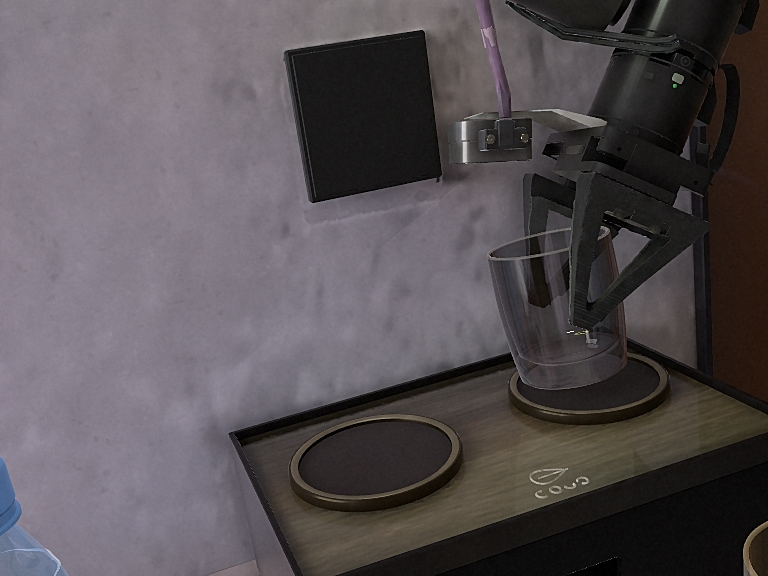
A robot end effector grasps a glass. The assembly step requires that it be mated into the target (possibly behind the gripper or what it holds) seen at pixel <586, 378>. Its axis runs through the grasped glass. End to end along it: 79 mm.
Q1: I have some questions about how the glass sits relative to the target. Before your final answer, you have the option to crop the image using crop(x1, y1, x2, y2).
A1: crop(440, 200, 750, 510)
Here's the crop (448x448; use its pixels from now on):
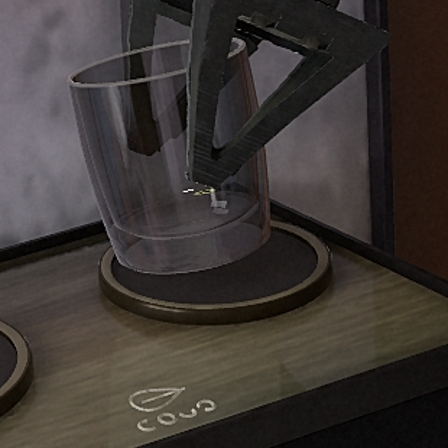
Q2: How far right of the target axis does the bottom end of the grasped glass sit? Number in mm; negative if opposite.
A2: -7
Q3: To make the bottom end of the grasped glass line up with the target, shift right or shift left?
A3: Right
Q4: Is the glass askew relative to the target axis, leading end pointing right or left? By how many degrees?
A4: 6.7° right
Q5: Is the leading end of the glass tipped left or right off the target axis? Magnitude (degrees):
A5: 6.7° right
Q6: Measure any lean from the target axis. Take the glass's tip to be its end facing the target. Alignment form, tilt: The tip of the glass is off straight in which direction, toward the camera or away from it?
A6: The tip is off straight by 5.0° toward the camera.
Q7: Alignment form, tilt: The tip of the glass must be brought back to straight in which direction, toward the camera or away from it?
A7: The tip must be brought back 5.0° away from the camera.
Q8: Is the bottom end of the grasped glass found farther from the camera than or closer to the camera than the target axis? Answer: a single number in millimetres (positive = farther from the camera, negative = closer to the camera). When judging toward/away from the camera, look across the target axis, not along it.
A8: -2
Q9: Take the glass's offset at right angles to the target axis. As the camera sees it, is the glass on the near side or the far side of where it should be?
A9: the near side
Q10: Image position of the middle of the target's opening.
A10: (211, 257)
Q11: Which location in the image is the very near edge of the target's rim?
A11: (216, 303)
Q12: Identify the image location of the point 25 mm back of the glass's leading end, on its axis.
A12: (181, 188)
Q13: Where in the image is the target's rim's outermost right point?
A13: (319, 252)
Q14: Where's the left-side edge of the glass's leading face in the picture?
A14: (118, 259)
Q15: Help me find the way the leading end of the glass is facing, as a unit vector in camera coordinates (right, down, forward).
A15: [0.24, 0.95, 0.18]
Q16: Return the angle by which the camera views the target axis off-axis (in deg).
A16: 65.7
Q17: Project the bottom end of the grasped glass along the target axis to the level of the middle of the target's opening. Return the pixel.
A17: (194, 261)
